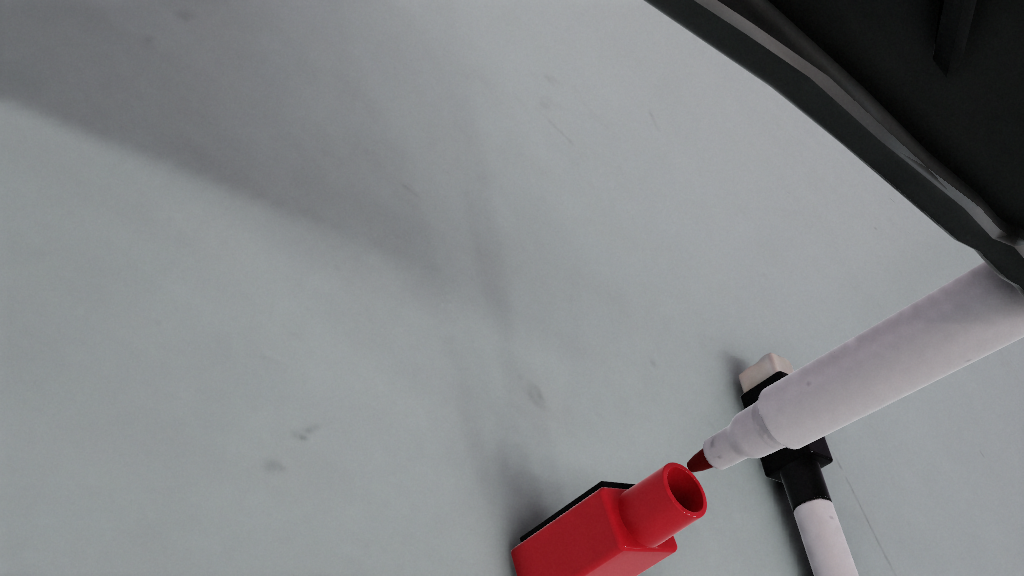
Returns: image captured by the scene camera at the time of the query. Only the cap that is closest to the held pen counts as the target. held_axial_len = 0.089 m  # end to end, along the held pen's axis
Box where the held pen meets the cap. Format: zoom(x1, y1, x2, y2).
zoom(600, 330, 830, 560)
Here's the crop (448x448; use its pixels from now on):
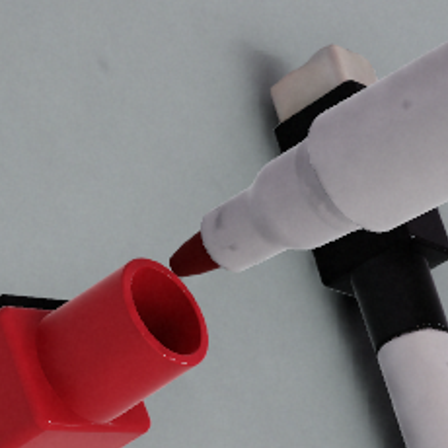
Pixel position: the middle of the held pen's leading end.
(176, 267)
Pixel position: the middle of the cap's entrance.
(166, 310)
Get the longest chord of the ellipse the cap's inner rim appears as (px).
100 px
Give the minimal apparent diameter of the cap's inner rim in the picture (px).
51 px
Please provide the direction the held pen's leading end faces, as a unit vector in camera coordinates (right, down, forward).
[-0.56, 0.50, 0.67]
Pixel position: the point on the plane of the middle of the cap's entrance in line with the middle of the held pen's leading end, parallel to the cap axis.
(147, 286)
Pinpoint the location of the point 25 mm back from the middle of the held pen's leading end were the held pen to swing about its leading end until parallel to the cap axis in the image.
(434, 94)
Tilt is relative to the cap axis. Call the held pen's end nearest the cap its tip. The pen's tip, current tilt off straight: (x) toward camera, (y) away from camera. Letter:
y
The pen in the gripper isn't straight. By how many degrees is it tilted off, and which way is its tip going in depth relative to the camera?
8°, tip away from the camera
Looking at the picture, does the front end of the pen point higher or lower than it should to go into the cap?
higher
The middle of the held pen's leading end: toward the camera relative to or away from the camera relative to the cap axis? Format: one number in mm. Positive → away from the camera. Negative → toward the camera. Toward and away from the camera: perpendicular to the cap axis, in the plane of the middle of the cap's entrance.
-0.3
